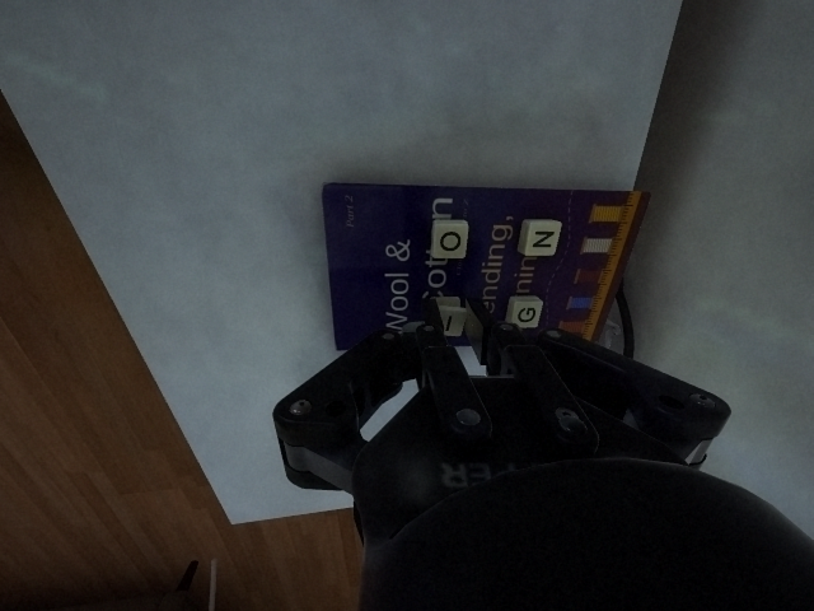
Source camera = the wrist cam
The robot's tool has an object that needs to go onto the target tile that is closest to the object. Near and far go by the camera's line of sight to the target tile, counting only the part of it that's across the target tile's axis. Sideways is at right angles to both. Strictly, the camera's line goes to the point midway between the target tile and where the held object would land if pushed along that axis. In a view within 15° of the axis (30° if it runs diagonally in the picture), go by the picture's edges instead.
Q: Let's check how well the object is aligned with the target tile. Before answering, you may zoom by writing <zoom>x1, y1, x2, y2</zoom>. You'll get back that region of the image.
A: <zoom>370, 250, 500, 380</zoom>
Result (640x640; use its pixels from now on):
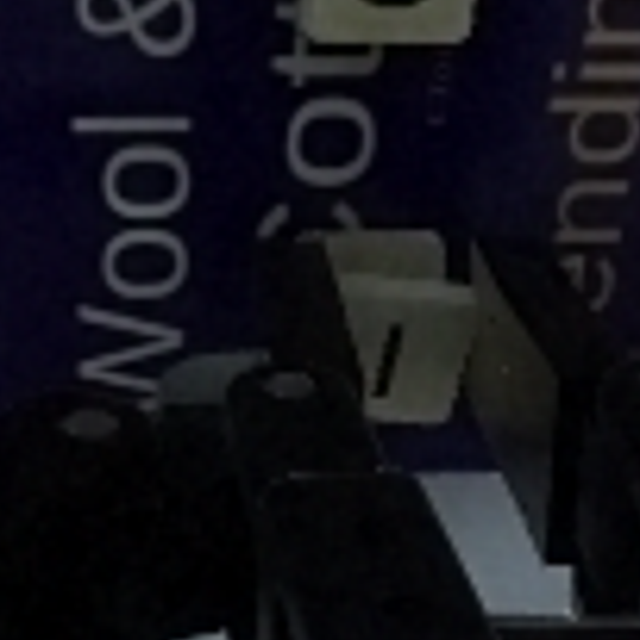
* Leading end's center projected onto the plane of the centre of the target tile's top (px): (367, 311)
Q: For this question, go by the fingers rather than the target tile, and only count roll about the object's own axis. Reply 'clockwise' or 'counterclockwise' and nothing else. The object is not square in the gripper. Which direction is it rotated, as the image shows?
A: clockwise
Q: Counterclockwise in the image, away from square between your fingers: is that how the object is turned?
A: No
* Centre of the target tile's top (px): (368, 312)
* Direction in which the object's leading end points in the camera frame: [-0.02, -0.55, 0.83]
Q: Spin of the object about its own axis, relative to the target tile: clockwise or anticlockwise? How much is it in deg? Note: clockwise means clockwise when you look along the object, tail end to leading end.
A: 7° clockwise
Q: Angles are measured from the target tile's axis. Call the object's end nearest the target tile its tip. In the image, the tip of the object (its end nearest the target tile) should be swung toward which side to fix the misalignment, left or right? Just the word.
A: left
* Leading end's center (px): (382, 340)
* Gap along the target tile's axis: 8.3 mm
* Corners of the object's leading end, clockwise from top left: (319, 269), (477, 284), (441, 407), (292, 394)
